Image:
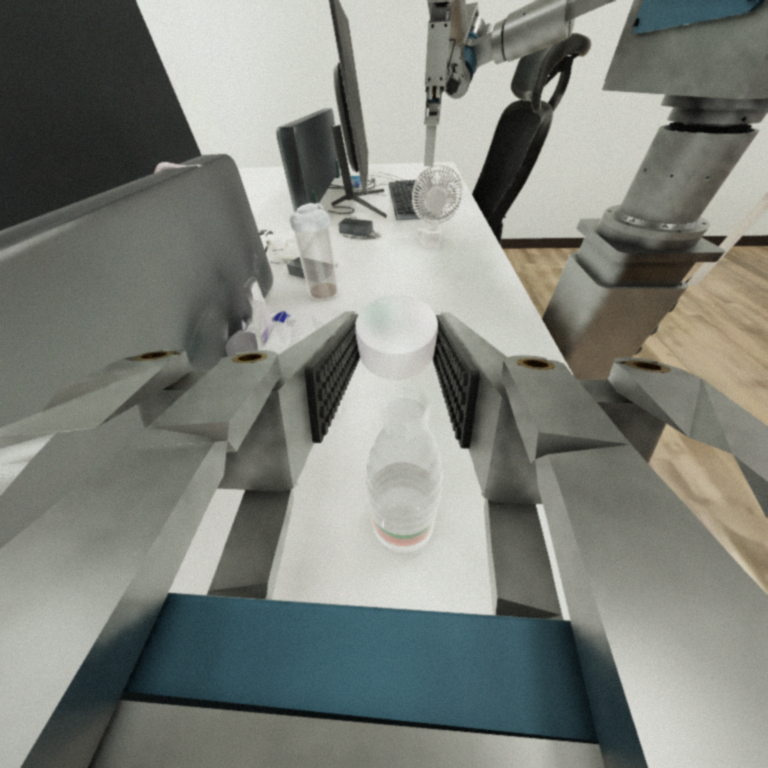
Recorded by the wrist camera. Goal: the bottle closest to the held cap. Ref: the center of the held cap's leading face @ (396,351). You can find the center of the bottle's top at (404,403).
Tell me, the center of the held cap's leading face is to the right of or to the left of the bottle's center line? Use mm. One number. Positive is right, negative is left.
-4.6
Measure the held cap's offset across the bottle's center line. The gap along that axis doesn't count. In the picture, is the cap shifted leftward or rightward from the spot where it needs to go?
It's shifted leftward.
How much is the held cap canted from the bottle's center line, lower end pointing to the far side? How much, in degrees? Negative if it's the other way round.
11
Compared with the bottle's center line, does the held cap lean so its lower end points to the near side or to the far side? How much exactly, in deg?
11 degrees to the far side
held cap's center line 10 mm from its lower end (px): (396,336)
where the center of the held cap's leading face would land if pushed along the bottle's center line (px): (396,403)
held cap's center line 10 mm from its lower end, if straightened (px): (396,333)
